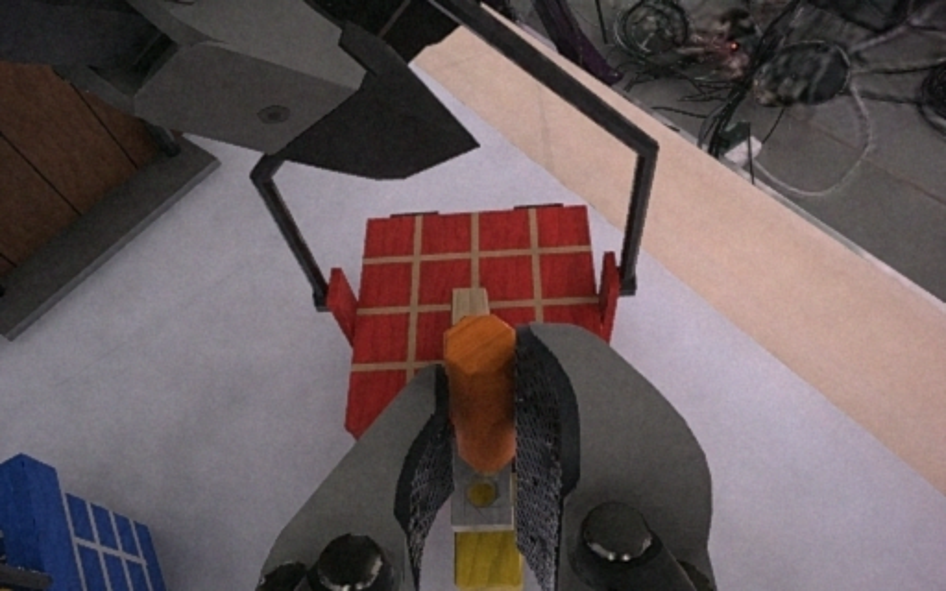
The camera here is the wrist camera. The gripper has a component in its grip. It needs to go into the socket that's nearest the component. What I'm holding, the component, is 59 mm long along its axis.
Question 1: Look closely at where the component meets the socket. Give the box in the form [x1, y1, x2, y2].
[410, 340, 600, 530]
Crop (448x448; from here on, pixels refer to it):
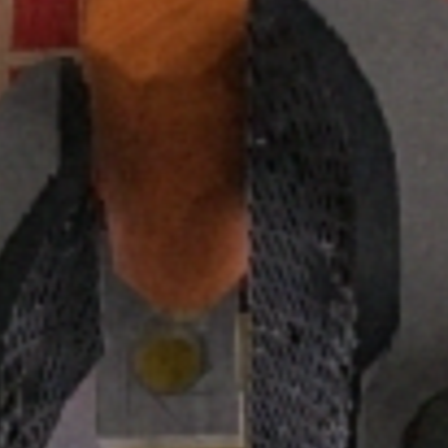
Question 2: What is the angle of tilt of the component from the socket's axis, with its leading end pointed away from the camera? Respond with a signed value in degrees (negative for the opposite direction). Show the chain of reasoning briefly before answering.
If it were straight, the component would be seen about 17° from end-on
It's seen about 22° from end-on
Its top leans 22 - 17 = 5° farther from the camera, so its leading end points closer to the camera
Final answer: -5
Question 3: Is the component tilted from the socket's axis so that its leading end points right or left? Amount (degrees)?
Left, 4 degrees
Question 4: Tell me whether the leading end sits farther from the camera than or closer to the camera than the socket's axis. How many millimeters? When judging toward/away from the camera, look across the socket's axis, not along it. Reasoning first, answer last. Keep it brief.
Leading end at (186,307), socket at (167,355)
Gap along the axis ≈ 11.8 mm
Pushed straight in, it lands at (194,337)
Its miss has a component of 8.5 px farther from the camera
Scale that way ≈ 8.85 px/mm
Offset = 8.5 / 8.85 = 1.0 mm
Final answer: Farther, 1.0 mm
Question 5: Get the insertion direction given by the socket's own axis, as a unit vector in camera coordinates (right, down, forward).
[0.10, 0.52, 0.85]
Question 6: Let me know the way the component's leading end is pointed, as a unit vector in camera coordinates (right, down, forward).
[0.05, 0.61, 0.79]
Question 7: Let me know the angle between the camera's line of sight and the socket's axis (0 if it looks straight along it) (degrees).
16 degrees
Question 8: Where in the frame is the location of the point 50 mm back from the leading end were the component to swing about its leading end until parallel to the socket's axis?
(136,121)
